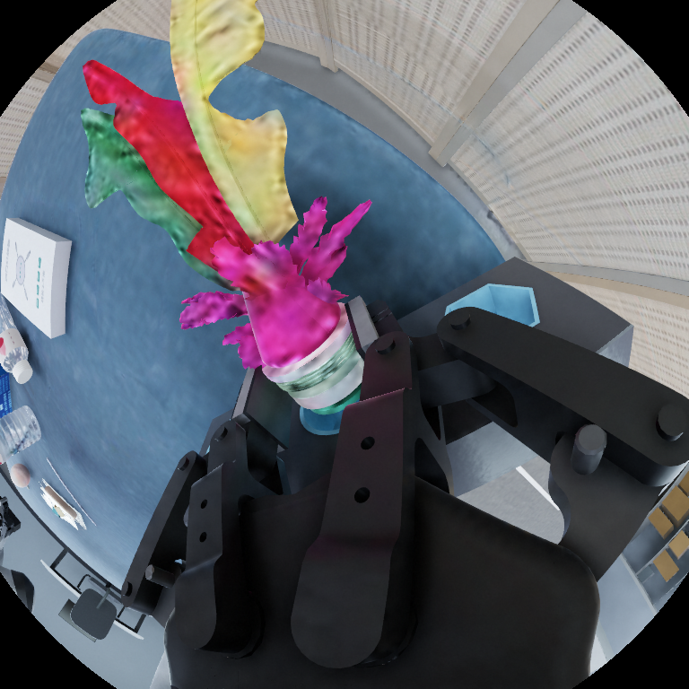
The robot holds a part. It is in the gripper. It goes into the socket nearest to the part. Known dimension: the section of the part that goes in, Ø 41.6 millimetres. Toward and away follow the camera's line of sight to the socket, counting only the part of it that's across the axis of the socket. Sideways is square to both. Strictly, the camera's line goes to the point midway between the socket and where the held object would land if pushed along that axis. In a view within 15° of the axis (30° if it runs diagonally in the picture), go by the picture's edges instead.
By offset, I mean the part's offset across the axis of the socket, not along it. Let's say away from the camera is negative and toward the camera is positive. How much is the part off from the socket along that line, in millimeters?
+5.3 mm
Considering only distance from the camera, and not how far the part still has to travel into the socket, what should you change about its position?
Move it farther from the camera
